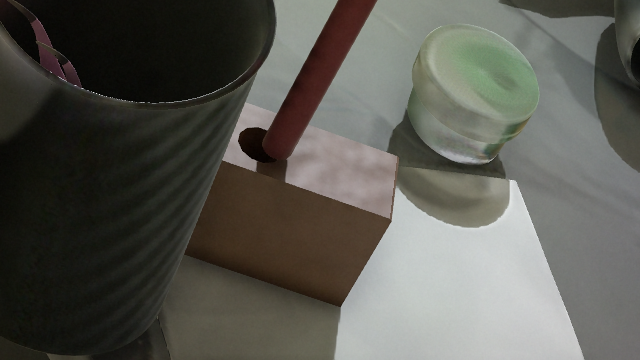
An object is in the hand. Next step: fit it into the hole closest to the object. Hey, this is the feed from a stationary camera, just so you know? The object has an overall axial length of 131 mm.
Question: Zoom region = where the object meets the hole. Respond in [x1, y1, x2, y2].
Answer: [220, 70, 350, 200]
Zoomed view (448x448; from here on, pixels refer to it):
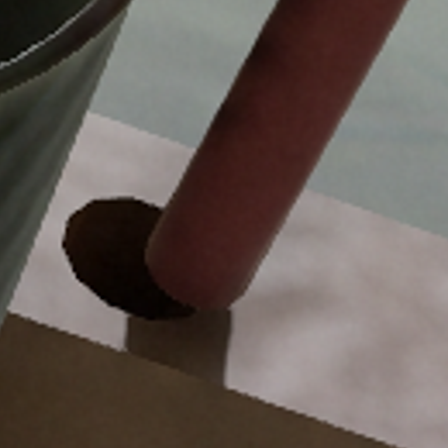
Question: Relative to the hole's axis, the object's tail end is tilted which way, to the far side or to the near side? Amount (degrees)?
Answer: Near side, 0.5°
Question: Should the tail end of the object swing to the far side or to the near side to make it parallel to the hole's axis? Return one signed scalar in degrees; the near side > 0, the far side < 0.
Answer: -0.5
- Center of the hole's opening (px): (140, 258)
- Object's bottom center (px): (191, 275)
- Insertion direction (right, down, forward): [-0.35, 0.65, 0.68]
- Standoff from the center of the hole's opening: 1.2 mm
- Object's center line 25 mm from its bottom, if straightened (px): (299, 62)
